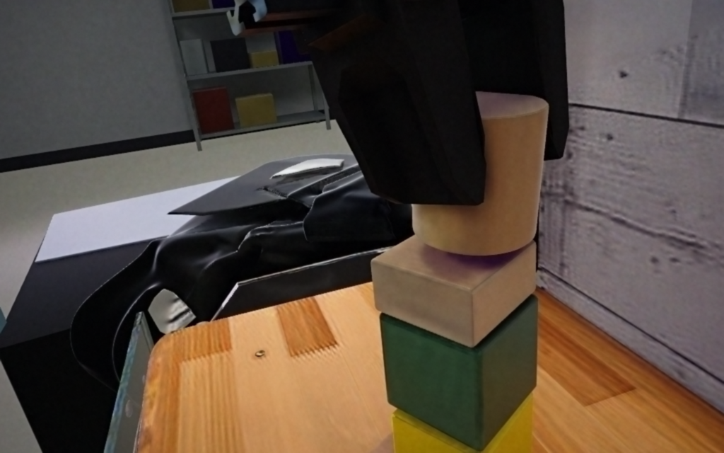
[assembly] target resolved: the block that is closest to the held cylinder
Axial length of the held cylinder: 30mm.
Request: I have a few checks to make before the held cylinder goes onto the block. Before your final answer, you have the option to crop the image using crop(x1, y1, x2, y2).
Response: crop(200, 20, 610, 430)
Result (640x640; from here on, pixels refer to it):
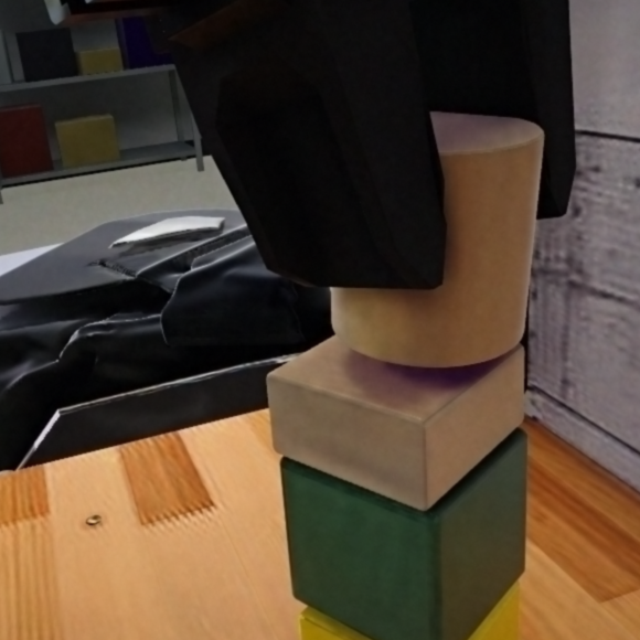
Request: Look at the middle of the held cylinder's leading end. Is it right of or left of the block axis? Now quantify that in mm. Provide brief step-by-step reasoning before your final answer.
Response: Lower end at (425, 324), block at (394, 356)
Gap along the axis ≈ 4.6 mm
Pushed straight on, it lands at (426, 351)
Its miss has a component of 31.9 px right
Scale that way ≈ 6.5 px/mm
Offset = 31.9 / 6.5 = 4.9 mm
Answer: right, 4.9 mm
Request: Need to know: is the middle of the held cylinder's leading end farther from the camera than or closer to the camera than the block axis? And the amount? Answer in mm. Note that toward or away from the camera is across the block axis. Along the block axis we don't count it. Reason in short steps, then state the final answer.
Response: Lower end at (425, 324), block at (394, 356)
Gap along the axis ≈ 4.6 mm
Pushed straight on, it lands at (426, 351)
Its miss has a component of 4.3 px farther from the camera
Scale that way ≈ 2.67 px/mm
Offset = 4.3 / 2.67 = 1.6 mm
Answer: farther, 1.6 mm
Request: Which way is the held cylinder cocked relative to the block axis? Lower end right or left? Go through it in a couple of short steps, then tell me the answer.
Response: Lower end at (425, 324)
30 mm back along its center line: (434, 129)
If it were straight, that would be at (420, 128)
The difference has a component of 13.6 px right
At about 7.34 px/mm, that's 13.6 / 7.34 = 1.9 mm
Its top leans asin(1.9 / 30) = 4° that way, so its lower end points left
Answer: left
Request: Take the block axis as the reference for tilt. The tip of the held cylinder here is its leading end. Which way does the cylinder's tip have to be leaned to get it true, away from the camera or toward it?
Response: Toward
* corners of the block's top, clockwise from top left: (261, 372), (372, 309), (527, 341), (425, 422)
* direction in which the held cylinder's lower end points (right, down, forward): [0.05, 0.91, 0.42]
